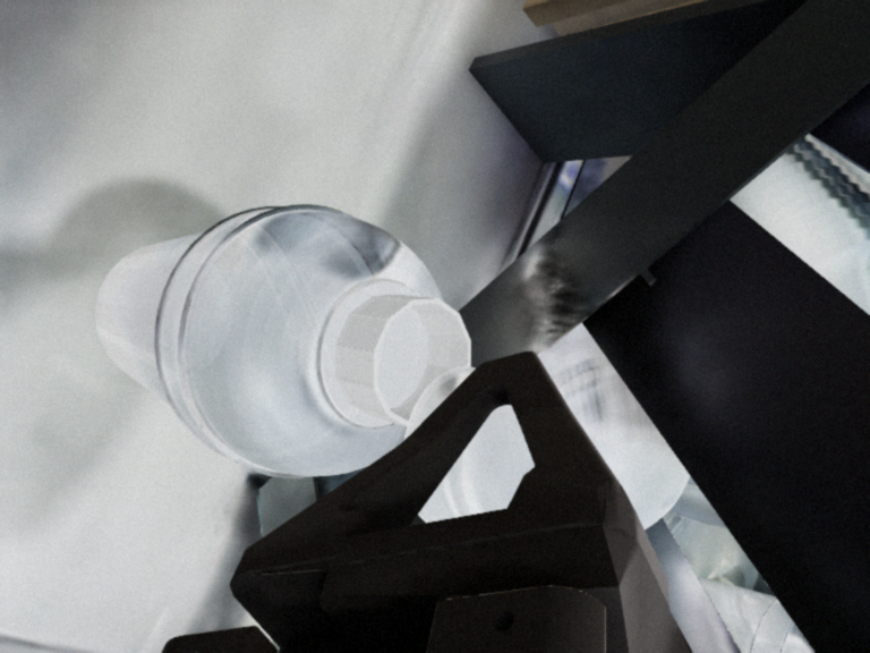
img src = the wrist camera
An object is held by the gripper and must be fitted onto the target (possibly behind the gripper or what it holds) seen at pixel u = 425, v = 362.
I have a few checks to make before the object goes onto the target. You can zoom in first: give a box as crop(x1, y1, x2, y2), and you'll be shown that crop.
crop(120, 183, 590, 653)
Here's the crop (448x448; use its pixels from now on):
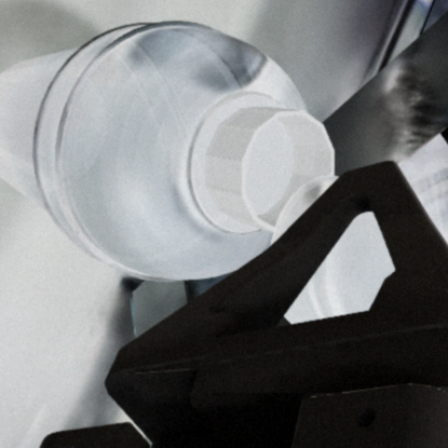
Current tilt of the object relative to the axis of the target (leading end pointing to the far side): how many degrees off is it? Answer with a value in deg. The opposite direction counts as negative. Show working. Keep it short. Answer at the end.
Leading end at (326, 252)
20 mm back along its center line: (384, 264)
If it were straight, that would be at (380, 270)
The difference has a component of 2.6 px to the far side
At about 2.55 px/mm, that's 2.6 / 2.55 = 1.0 mm
Its tail end leans asin(1.0 / 20) = 3° that way, so its leading end points to the near side
Final answer: -3
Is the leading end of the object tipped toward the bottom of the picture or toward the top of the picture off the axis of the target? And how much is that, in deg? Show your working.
Leading end at (326, 252)
20 mm back along its center line: (384, 264)
If it were straight, that would be at (380, 270)
The difference has a component of 6.5 px toward the top of the picture
At about 4.0 px/mm, that's 6.5 / 4.0 = 1.6 mm
Its tail end leans asin(1.6 / 20) = 5° that way, so its leading end points toward the bottom of the picture
Final answer: 5° down
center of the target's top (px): (290, 171)
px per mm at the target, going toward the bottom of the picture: 3.4
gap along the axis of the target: 17.7 mm
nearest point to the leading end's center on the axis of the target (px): (332, 180)
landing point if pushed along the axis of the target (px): (284, 239)
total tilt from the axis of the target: 6°
